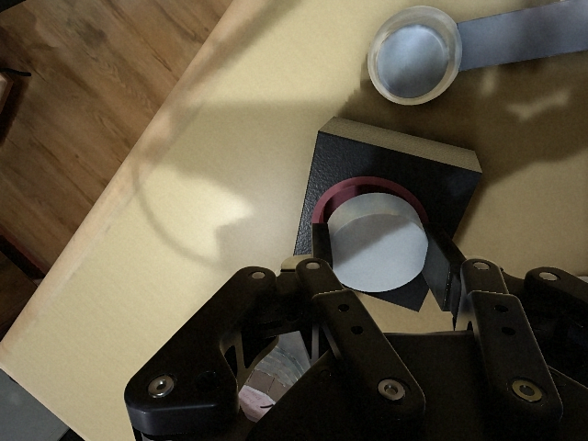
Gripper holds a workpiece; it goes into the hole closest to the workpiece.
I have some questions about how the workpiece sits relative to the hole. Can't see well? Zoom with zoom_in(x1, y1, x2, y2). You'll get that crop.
zoom_in(290, 130, 480, 320)
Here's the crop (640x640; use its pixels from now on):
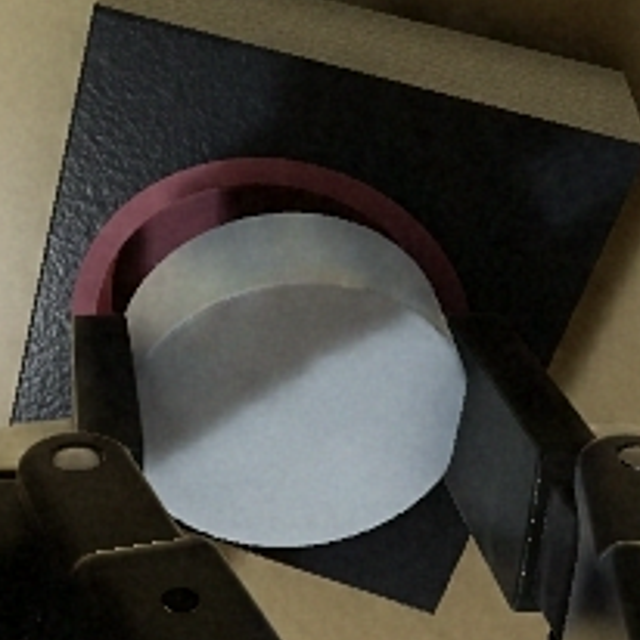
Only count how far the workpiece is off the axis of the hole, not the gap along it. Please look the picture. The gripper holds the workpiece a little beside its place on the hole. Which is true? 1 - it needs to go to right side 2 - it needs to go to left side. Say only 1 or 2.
2
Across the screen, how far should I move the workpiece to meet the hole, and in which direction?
2.1 mm to the left
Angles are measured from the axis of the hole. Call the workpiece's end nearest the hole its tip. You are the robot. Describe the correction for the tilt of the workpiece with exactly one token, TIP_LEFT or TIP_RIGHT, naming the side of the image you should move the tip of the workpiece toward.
TIP_RIGHT
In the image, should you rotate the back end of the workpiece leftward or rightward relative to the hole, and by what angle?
Leftward, 16°
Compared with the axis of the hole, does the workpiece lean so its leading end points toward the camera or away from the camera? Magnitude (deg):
4 deg toward
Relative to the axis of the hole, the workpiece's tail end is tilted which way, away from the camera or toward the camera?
Away
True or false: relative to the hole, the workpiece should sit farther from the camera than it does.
True
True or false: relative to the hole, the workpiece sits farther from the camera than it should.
False
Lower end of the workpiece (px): (277, 349)
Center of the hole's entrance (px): (262, 344)
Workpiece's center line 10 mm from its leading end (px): (286, 393)
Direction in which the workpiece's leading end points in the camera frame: [0.05, -0.56, 0.83]
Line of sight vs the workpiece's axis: 37 deg
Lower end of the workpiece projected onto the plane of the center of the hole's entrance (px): (283, 327)
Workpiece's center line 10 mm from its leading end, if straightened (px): (267, 385)
